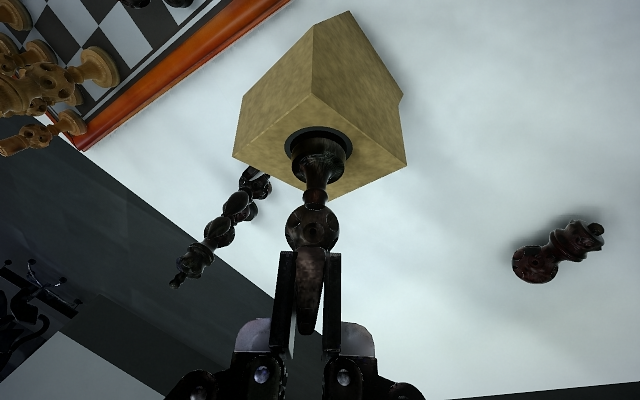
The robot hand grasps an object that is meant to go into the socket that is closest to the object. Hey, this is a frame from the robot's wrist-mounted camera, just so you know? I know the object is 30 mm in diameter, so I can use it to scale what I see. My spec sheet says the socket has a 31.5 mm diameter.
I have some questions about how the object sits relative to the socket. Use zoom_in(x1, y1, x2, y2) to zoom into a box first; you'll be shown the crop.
zoom_in(140, 40, 450, 350)
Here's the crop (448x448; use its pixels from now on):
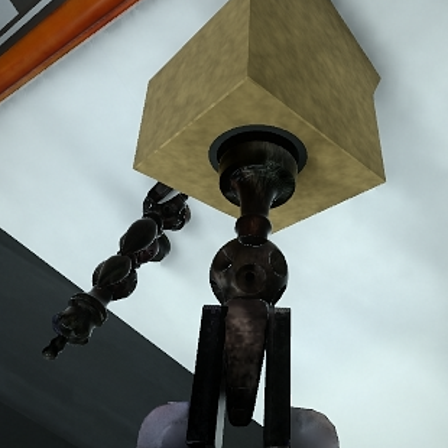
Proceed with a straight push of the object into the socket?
Not yet. Tilt the object's tail end 8.0° away from the camera, pivoting on its leading end. Shift the object 2 mm toward the camera. Then slide it straight in.
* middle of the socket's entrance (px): [257, 158]
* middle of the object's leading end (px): [258, 168]
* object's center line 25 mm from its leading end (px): [255, 220]
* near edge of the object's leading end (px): [258, 138]
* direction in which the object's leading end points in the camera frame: [0.03, -0.80, 0.59]
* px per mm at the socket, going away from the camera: 1.6
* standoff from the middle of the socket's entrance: 4 mm
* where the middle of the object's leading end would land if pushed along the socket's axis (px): [258, 160]
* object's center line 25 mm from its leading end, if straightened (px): [257, 226]
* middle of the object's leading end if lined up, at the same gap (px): [257, 166]
